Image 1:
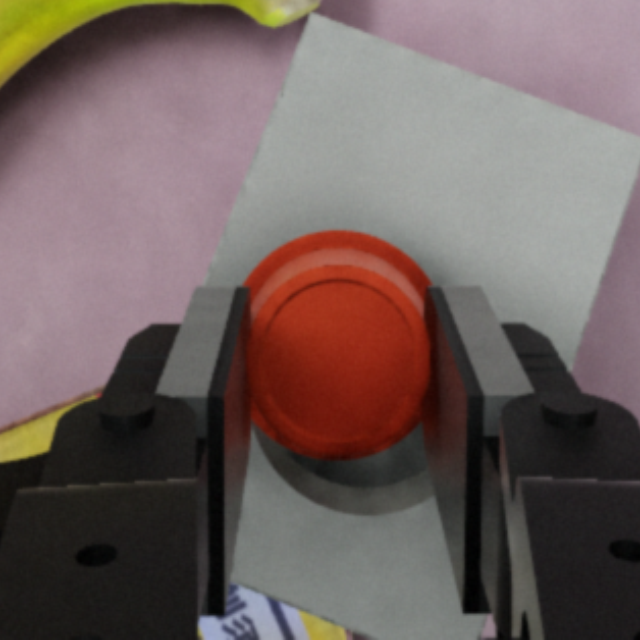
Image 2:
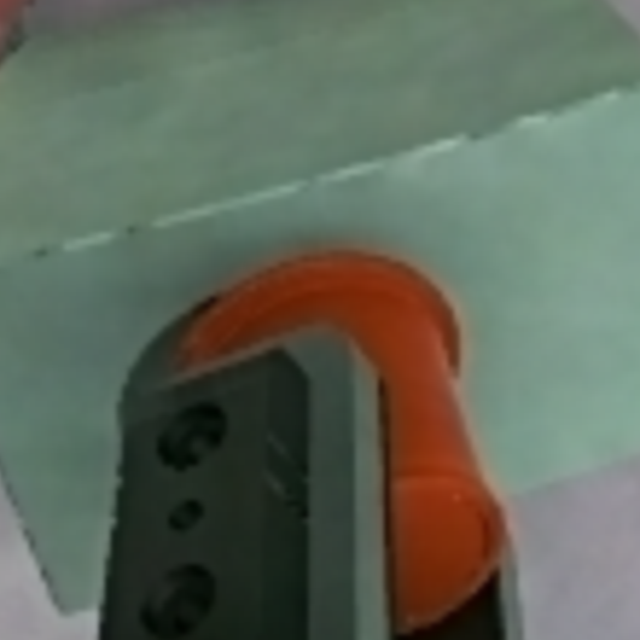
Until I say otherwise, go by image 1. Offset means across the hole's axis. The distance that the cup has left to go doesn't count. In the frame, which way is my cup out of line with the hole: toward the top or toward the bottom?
top
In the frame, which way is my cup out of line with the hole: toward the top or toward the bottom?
top
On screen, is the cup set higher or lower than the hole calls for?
higher
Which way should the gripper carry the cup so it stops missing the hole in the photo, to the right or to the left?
It should carry it to the right.
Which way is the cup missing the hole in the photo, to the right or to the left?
It's missing it to the left.
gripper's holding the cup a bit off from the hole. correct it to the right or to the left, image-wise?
to the right
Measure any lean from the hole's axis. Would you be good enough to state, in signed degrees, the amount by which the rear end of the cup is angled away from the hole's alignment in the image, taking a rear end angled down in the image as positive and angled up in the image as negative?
-2°
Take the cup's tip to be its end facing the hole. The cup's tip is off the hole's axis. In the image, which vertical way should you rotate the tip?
Up
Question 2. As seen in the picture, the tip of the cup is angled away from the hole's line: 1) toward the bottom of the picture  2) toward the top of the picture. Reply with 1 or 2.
1
